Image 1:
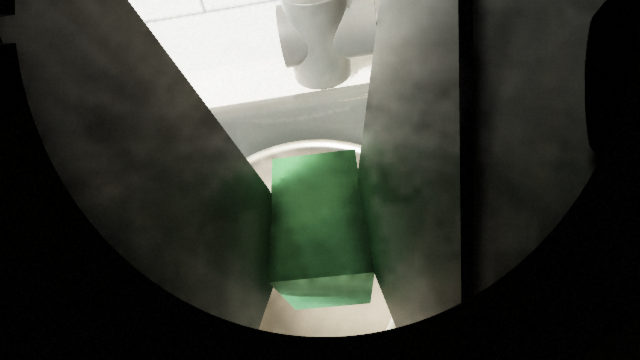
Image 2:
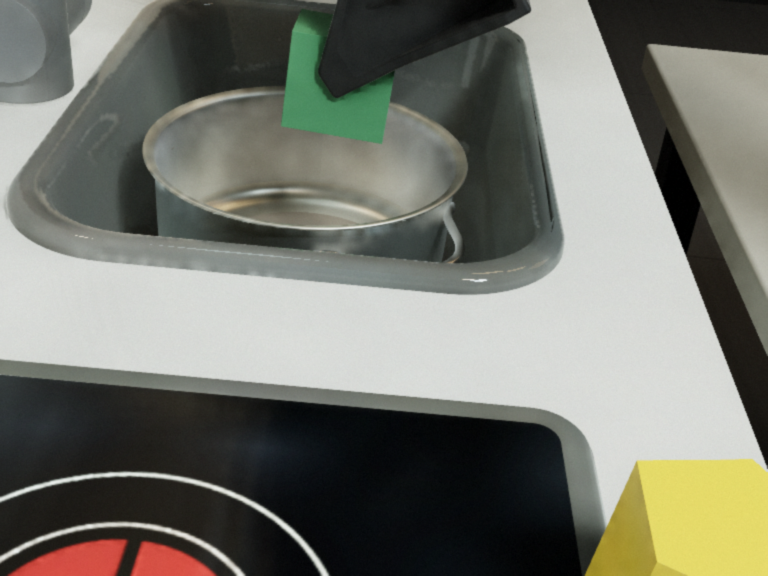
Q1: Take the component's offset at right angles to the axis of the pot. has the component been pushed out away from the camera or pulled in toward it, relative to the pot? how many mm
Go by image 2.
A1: pushed out away from the camera, 10 mm
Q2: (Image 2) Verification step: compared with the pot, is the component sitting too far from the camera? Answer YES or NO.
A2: YES
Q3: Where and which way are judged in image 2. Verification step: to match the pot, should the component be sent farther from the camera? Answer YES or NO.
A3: NO
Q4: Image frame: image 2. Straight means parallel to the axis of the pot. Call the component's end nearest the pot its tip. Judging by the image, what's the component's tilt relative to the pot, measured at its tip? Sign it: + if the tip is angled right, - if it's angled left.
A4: -4°
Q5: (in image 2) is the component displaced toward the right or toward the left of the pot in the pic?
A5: toward the right
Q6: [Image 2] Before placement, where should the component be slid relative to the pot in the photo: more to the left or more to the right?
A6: It should be slid more to the left.
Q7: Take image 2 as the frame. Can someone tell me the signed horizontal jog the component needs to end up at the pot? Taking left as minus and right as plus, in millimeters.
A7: -10 mm
